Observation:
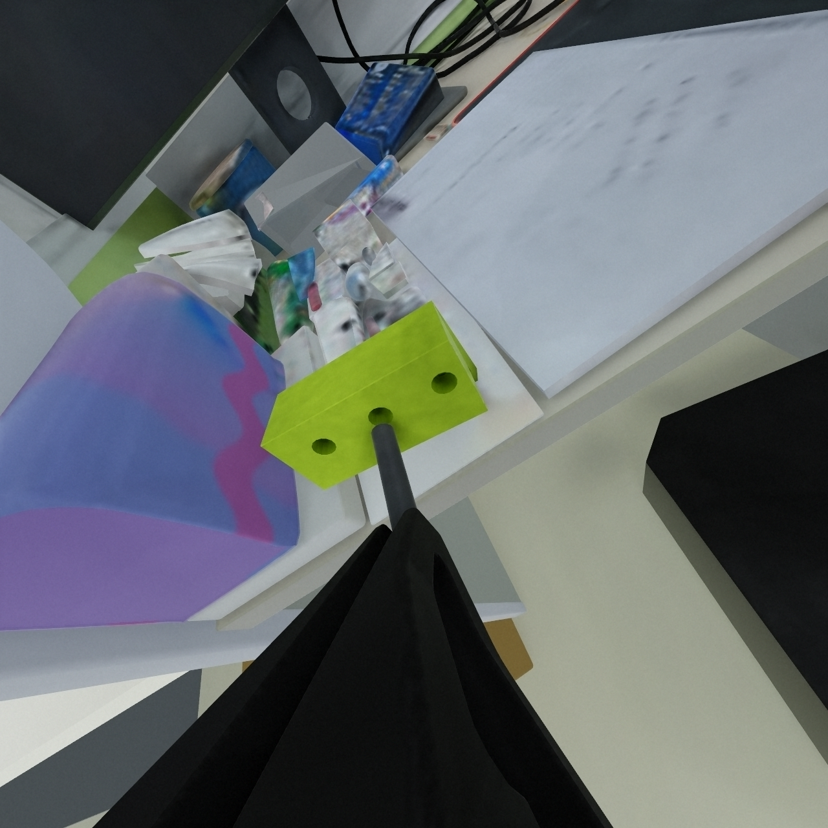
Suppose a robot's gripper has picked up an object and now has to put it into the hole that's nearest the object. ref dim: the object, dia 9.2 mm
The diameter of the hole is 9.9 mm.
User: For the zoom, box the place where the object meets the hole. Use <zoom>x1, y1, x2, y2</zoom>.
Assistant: <zoom>300, 380, 440, 520</zoom>
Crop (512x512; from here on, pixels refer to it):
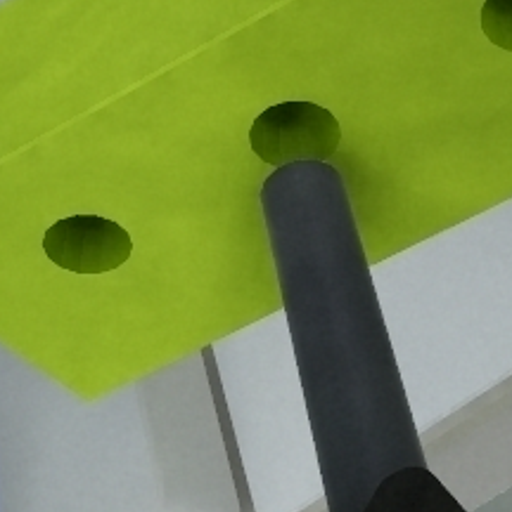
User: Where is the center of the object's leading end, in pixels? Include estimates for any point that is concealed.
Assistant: x=300, y=185
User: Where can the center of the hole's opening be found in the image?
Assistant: x=295, y=135
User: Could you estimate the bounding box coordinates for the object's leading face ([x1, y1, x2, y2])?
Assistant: [259, 155, 341, 214]
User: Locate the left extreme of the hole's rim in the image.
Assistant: x=248, y=138
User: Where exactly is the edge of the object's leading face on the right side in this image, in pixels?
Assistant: x=342, y=178
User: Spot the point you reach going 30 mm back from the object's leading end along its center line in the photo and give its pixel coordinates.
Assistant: x=361, y=421
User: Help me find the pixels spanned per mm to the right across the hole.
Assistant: 9.4
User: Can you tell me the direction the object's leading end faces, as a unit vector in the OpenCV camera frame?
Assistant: [-0.25, -0.67, 0.70]
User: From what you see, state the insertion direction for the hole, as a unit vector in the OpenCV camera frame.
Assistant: [-0.12, -0.66, 0.75]
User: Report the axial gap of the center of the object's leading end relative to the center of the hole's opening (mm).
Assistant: 3 mm
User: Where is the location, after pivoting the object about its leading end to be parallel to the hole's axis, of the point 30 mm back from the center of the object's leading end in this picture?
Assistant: x=315, y=420
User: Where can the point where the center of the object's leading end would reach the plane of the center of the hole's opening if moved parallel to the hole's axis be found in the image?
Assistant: x=299, y=165
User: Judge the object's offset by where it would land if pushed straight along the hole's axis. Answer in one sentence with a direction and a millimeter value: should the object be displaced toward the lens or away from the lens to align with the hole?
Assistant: It should be displaced 4 mm toward the lens.
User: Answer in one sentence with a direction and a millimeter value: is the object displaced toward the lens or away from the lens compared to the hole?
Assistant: It is displaced 4 mm away from the lens.
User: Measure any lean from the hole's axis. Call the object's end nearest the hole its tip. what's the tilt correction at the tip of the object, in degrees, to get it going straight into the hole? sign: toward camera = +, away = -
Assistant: -2°
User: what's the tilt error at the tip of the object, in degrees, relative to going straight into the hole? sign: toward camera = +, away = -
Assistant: +2°
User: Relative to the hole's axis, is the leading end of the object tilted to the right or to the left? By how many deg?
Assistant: left, 8°
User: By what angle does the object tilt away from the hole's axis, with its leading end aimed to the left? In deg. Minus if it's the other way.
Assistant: 8
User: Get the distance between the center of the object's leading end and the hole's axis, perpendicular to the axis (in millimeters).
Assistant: 4 mm
